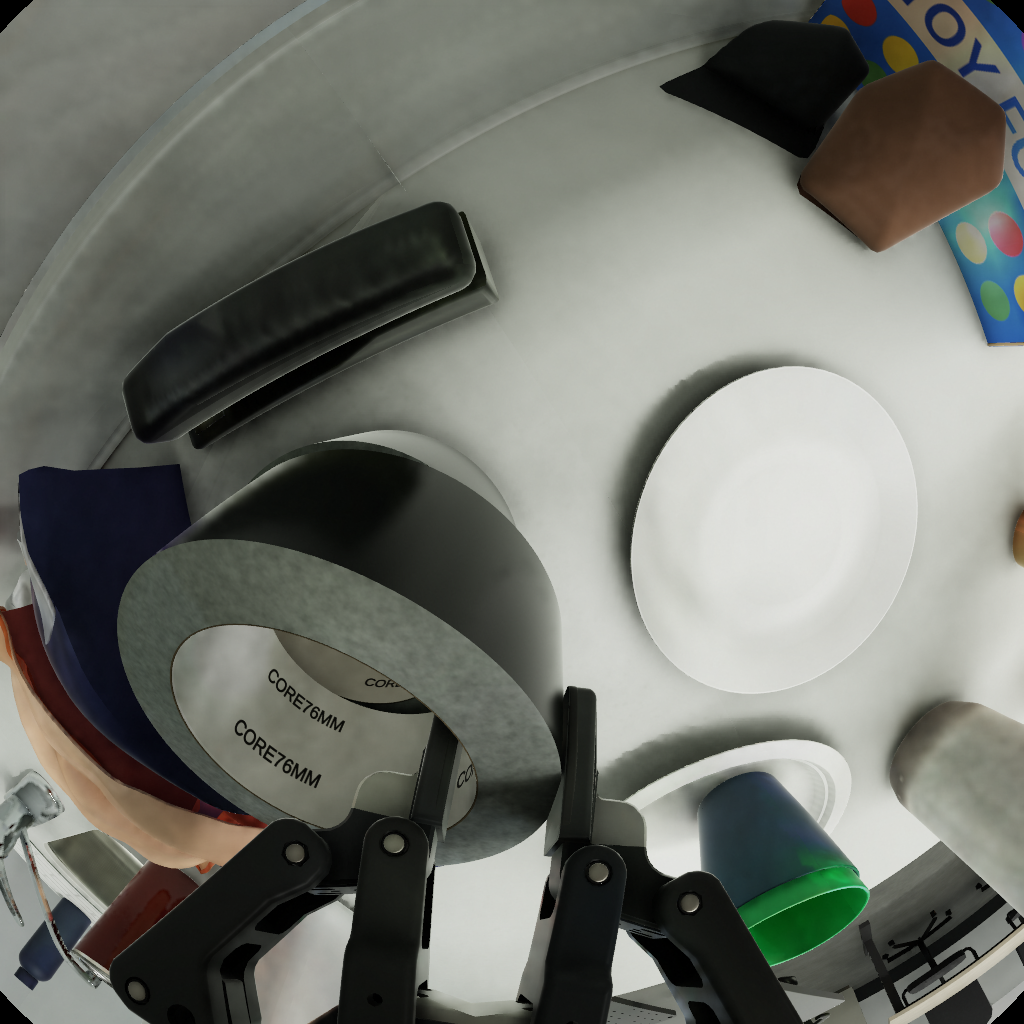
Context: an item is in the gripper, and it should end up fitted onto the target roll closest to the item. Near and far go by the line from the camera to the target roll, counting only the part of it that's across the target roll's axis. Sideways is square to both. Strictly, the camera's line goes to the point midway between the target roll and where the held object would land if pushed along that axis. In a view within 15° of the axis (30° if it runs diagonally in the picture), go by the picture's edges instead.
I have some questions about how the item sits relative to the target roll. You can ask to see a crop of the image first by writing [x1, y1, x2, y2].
[140, 250, 710, 820]
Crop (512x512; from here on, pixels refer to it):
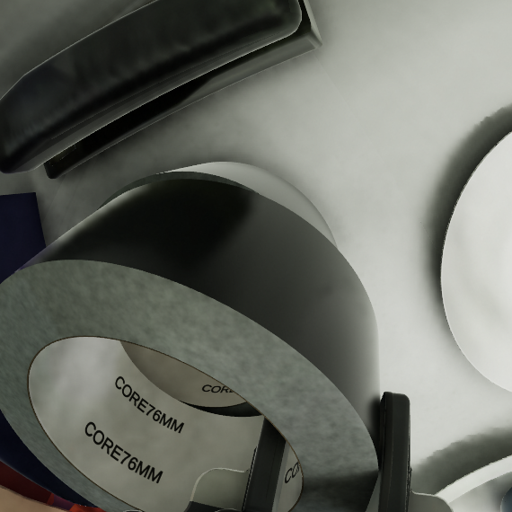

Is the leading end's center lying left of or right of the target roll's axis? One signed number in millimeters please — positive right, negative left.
9

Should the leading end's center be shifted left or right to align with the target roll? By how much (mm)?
Left, 9 mm

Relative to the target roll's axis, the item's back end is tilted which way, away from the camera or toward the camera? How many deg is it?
Away, 10°

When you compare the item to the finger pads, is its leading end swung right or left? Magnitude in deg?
Left, 1°

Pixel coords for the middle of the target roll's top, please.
(191, 320)

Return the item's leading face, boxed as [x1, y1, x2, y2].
[71, 178, 377, 445]

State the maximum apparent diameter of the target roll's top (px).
289 px

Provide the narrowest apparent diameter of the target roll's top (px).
242 px

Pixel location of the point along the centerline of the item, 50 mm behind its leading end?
(155, 453)

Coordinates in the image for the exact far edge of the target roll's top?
(131, 403)

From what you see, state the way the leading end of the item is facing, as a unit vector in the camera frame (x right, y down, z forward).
[0.08, -0.41, 0.91]

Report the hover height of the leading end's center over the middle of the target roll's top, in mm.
11 mm

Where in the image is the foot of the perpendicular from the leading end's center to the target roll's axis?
(180, 333)

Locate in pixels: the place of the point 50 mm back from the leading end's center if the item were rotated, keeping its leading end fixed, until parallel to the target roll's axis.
(151, 427)

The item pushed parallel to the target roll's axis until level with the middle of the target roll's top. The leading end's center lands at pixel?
(219, 326)
